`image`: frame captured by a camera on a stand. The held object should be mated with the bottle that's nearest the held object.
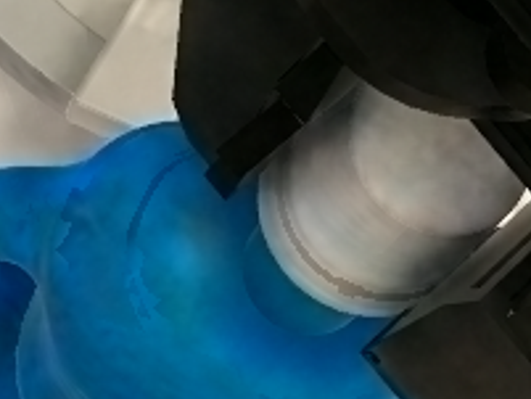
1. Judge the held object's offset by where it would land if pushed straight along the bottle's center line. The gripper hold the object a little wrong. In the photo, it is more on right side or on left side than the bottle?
Right side
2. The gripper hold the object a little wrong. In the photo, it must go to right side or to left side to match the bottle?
Left side
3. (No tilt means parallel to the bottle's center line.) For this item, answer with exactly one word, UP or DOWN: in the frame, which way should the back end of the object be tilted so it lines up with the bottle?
UP
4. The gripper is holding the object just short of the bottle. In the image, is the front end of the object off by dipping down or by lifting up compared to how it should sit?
up
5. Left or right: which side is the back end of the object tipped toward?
Left
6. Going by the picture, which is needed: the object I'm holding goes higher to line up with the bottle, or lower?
lower
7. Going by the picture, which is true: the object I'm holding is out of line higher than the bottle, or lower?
higher
